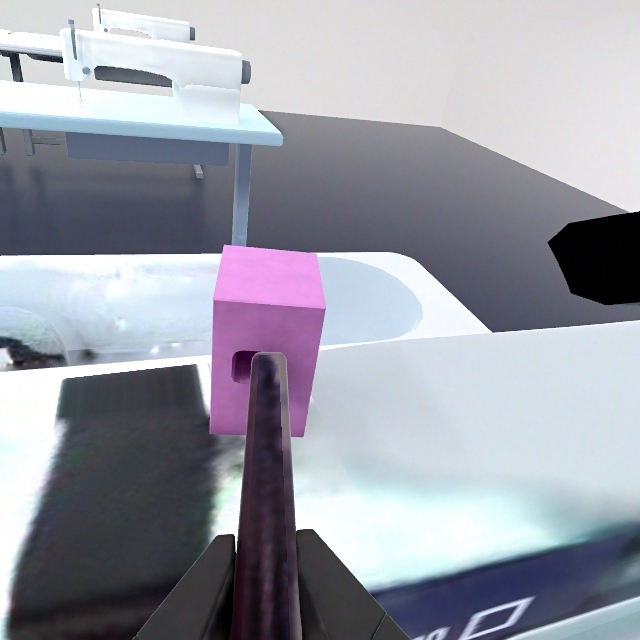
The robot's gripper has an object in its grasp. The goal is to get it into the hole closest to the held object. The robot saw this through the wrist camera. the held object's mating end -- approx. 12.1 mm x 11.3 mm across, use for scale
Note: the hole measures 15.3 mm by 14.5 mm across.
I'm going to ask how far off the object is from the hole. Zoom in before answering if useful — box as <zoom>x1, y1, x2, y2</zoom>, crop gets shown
<zoom>150, 270, 360, 480</zoom>
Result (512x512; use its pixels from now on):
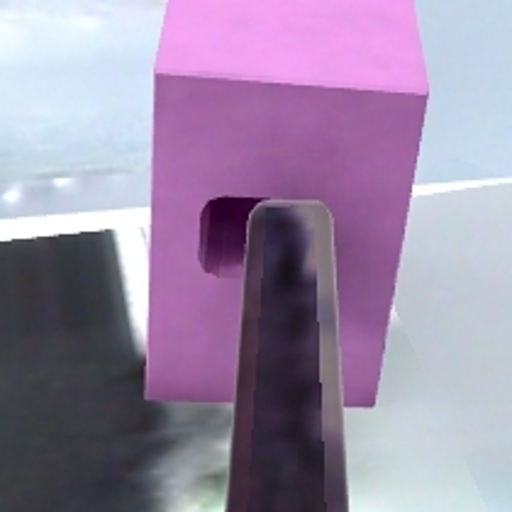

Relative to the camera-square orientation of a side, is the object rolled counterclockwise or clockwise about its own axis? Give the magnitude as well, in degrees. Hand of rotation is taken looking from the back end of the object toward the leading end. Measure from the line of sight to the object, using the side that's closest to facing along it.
1.3° counterclockwise

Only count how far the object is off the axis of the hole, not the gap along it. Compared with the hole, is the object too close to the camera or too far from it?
Too close

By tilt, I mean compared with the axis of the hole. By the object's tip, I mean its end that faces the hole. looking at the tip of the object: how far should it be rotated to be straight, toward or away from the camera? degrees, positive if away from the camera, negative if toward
+9.8°

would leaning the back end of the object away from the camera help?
no

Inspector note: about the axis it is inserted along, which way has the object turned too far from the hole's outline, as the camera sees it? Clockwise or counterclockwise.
counterclockwise

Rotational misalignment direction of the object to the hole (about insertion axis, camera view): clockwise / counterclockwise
counterclockwise

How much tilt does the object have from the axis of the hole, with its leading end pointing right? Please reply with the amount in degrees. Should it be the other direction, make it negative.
0.0

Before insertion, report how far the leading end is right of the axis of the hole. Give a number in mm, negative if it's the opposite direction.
4.9

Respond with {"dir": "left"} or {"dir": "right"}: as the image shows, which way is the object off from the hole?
{"dir": "right"}

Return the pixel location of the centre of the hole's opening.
[254, 239]

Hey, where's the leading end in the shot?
[291, 221]

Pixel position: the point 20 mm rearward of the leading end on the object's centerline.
[289, 345]

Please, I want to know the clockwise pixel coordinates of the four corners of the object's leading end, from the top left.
[250, 194], [330, 193], [329, 247], [253, 248]

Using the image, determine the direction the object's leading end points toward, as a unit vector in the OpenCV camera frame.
[-0.07, -0.68, 0.73]

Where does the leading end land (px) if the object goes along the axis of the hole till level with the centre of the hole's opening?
[291, 190]

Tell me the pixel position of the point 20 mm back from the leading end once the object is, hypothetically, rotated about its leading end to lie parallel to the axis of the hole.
[290, 325]

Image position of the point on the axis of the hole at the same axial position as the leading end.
[252, 271]
